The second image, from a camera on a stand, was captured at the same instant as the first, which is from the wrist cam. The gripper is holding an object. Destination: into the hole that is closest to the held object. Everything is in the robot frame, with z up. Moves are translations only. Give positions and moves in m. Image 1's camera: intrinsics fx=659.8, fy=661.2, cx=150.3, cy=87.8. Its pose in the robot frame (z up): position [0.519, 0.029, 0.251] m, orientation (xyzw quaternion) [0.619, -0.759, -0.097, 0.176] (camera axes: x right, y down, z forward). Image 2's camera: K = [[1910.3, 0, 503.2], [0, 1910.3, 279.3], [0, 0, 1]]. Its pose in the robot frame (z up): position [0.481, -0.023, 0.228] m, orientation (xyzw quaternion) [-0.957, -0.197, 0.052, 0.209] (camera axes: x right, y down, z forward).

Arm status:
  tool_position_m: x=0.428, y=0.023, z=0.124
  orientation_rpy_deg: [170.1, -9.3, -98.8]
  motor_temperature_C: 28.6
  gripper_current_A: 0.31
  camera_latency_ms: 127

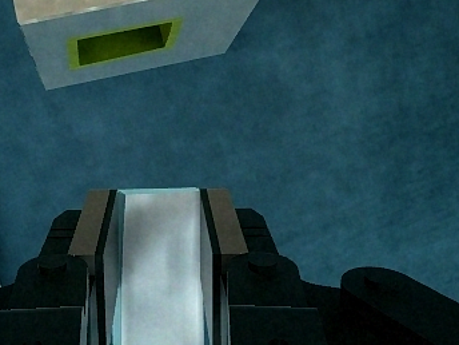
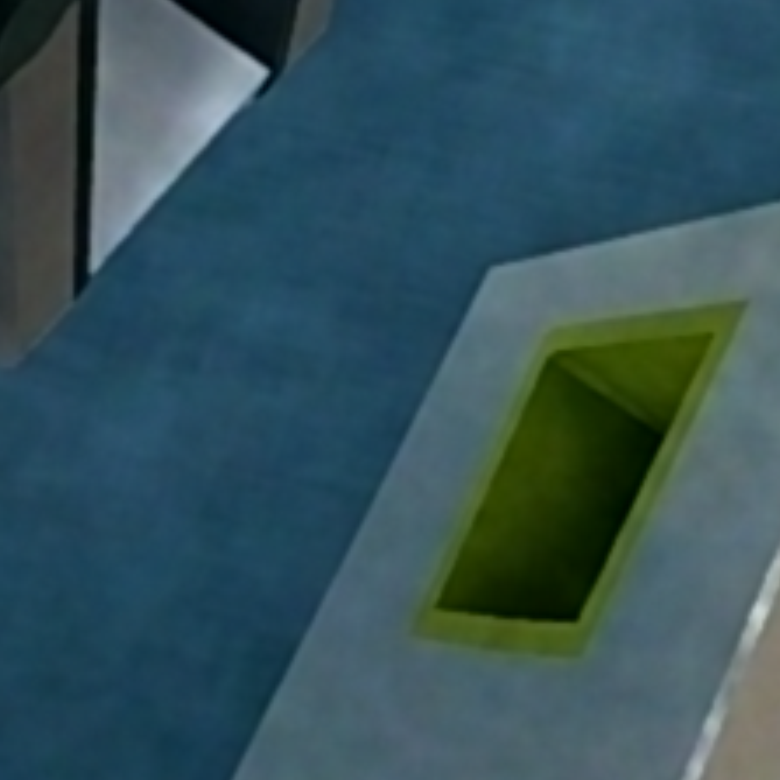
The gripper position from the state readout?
x=0.428, y=0.023, z=0.124
